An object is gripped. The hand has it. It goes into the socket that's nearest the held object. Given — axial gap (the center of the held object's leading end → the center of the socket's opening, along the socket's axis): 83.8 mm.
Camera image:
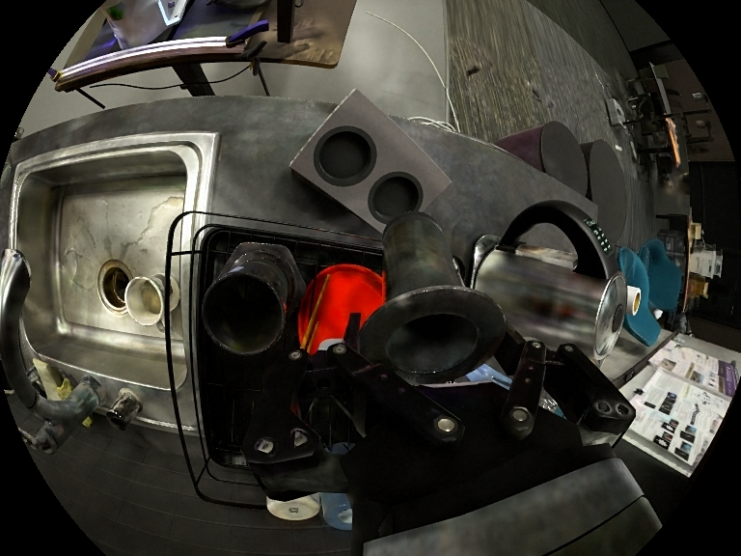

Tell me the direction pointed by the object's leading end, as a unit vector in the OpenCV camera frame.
[0.03, -0.59, 0.80]
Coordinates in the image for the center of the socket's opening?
[396, 199]
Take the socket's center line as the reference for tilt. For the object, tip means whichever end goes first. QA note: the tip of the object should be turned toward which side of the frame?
Left
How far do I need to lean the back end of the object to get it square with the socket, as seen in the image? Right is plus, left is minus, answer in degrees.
13°
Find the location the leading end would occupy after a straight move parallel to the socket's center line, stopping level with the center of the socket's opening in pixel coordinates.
[388, 205]
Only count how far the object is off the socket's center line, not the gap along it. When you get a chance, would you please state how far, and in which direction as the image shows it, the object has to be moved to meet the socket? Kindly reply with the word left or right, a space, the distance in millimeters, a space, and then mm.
right 9.1 mm
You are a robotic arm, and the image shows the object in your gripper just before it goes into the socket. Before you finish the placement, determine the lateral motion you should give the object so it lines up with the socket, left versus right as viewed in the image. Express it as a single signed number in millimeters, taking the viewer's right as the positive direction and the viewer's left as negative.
+9.1 mm
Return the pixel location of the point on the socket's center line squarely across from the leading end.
[422, 231]
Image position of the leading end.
[412, 238]
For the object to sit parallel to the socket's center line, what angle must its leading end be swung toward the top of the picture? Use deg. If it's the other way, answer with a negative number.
1
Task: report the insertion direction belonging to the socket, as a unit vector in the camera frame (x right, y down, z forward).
[-0.20, -0.59, 0.78]
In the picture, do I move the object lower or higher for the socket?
Move it higher in the picture.
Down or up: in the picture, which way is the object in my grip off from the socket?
down
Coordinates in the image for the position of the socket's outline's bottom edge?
[395, 220]
